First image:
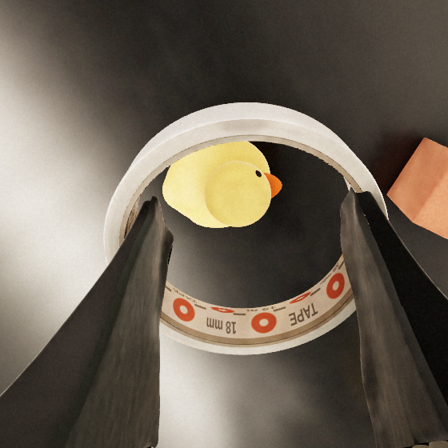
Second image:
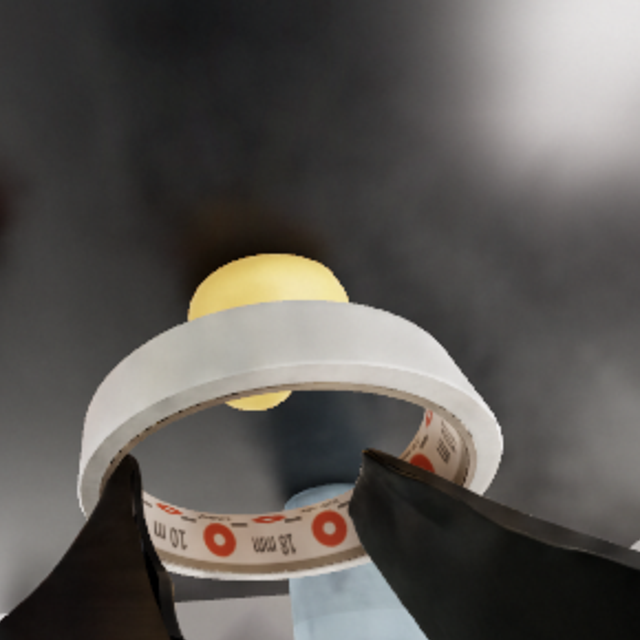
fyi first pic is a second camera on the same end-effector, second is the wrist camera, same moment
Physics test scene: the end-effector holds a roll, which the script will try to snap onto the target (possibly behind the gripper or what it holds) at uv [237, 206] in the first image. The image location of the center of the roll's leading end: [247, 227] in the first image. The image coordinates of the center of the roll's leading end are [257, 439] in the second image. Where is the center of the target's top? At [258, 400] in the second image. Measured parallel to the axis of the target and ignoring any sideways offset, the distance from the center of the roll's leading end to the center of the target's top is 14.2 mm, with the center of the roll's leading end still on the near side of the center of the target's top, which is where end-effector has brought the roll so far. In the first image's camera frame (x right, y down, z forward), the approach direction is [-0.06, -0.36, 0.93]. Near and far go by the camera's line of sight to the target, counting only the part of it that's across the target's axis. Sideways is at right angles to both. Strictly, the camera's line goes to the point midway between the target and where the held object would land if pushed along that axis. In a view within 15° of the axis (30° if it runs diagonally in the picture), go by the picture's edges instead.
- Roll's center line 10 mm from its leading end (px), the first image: [249, 243]
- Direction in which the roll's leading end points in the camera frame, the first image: [-0.08, -0.45, 0.89]
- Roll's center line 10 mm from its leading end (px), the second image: [266, 473]
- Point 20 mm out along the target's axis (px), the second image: [273, 465]
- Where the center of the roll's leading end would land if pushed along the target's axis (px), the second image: [248, 394]
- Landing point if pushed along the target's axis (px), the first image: [246, 211]
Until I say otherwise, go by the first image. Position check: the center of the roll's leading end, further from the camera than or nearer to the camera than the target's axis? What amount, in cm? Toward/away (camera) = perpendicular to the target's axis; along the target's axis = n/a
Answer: 0.24 cm further
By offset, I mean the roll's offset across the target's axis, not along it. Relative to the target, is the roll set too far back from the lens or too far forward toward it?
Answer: Too far back from the lens, 2.4 mm.
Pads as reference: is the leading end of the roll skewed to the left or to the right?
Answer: Left
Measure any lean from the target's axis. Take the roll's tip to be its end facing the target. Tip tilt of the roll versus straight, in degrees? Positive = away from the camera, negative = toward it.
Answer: -6°
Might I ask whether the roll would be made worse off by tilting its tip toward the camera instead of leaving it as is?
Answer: Yes
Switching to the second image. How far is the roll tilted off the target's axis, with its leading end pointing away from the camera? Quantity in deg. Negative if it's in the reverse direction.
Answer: +6
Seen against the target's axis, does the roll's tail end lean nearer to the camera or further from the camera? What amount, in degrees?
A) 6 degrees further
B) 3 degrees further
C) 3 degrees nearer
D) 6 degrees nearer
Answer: D
